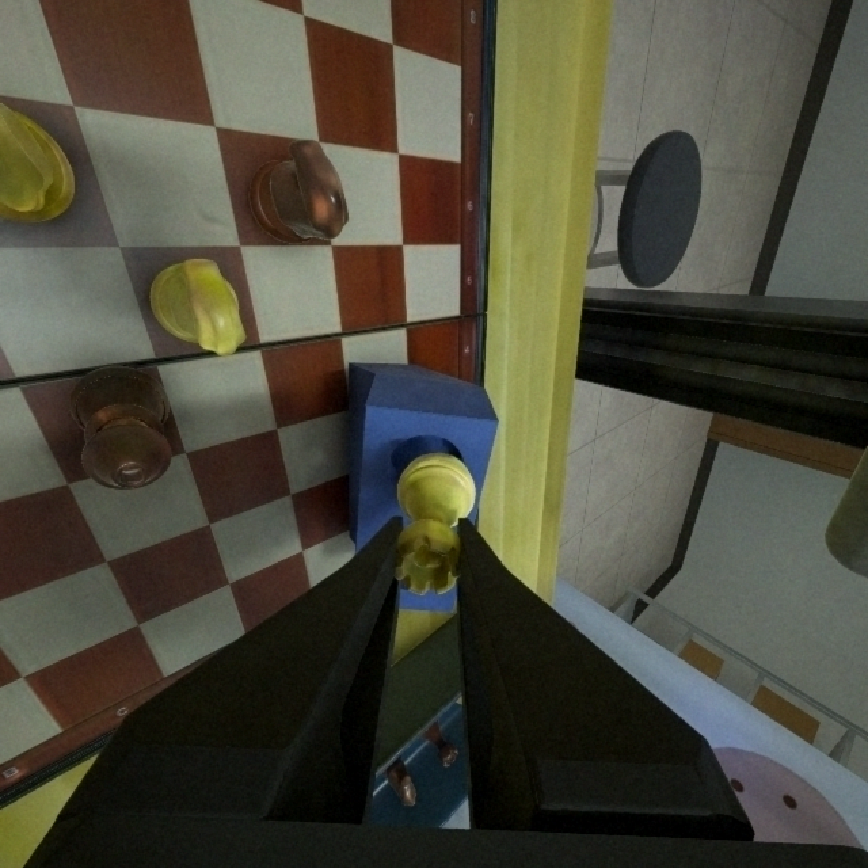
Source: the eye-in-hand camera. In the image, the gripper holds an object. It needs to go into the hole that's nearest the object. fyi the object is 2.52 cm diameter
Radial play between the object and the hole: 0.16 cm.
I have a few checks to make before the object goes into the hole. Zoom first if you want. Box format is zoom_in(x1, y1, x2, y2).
zoom_in(330, 370, 580, 620)
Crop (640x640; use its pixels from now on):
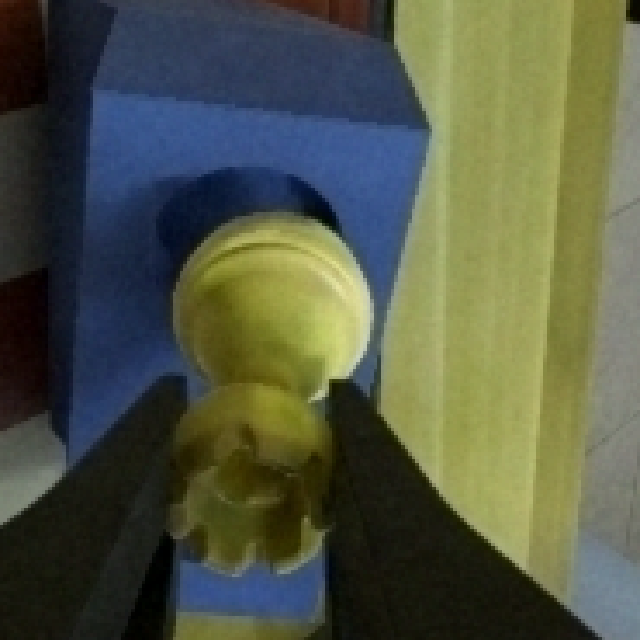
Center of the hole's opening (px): [247, 253]
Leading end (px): [275, 288]
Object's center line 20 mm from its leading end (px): [264, 376]
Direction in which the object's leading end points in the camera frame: [0.07, -0.38, 0.92]
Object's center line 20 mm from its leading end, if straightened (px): [282, 386]
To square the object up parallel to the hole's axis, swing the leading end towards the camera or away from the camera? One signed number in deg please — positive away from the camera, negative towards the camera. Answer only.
-4
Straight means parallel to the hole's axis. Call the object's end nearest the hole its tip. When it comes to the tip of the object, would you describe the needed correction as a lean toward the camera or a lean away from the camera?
Toward
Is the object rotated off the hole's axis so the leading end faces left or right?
Right
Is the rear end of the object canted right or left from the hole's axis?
Left
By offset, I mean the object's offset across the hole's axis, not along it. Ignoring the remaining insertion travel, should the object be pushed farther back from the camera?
Yes.
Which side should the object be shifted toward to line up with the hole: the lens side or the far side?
the far side
